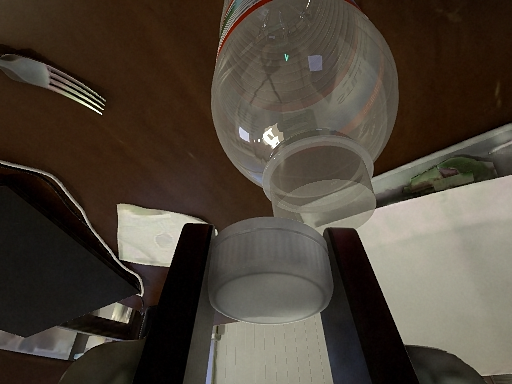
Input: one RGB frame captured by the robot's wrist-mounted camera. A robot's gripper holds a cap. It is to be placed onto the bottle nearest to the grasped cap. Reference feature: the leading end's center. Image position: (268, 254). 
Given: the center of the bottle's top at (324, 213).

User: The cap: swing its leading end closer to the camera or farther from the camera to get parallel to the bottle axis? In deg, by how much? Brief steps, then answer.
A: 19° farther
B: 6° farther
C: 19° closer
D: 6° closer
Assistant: If it were straight, the cap would be seen about 62° from end-on
It's seen about 56° from end-on
Its rear end leans 62 - 56 = 6° closer to the camera, so its leading end points farther from the camera
Answer: D

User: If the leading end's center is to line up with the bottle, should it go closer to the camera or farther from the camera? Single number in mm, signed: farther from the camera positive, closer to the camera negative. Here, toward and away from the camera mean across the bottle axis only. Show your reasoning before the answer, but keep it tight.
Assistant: Leading end at (268, 254), bottle at (324, 213)
Gap along the axis ≈ 7.3 mm
Pushed straight on, it lands at (267, 229)
Its miss has a component of 9.5 px farther from the camera
Scale that way ≈ 2.22 px/mm
Offset = 9.5 / 2.22 = 4.3 mm
Answer: -4.3
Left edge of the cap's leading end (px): (212, 260)
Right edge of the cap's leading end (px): (328, 249)
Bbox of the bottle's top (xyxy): [273, 179, 376, 239]
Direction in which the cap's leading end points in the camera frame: [0.02, -0.68, 0.73]
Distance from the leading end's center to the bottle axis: 15.4 mm
